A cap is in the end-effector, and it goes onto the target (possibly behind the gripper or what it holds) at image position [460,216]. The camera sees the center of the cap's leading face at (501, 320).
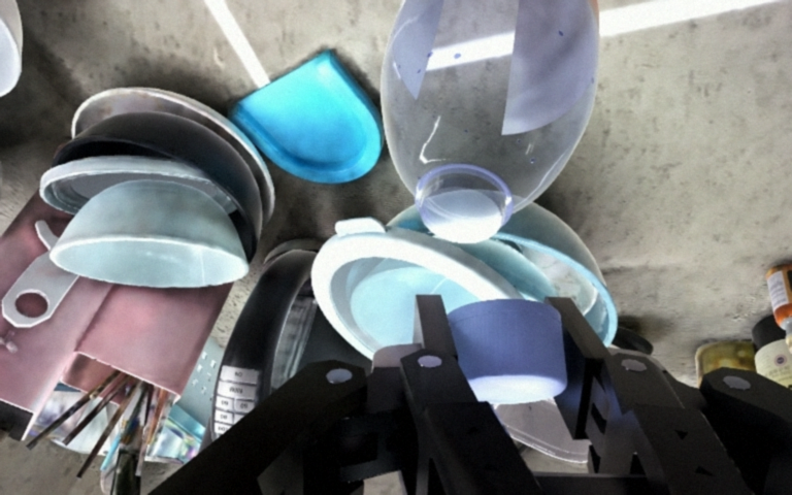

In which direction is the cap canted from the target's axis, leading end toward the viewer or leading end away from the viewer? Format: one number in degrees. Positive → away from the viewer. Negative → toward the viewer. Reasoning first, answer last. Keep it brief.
If it were straight, the cap would be seen about 57° from end-on
It's seen about 70° from end-on
Its back end leans 70 - 57 = 13° away from the viewer, so its leading end points toward the viewer
So: -13

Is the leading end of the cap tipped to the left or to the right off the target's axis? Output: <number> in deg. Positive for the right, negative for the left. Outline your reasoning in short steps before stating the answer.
Leading end at (501, 320)
10 mm back along its center line: (503, 357)
If it were straight, that would be at (497, 353)
The difference has a component of 7.8 px to the right
At about 4.06 px/mm, that's 7.8 / 4.06 = 1.9 mm
Its back end leans asin(1.9 / 10) = 11° that way, so its leading end points to the left
So: -11
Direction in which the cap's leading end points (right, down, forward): [0.01, -0.89, 0.46]
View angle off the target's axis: 48 degrees
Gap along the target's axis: 36.3 mm
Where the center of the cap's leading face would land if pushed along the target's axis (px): (512, 218)
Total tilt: 16 degrees
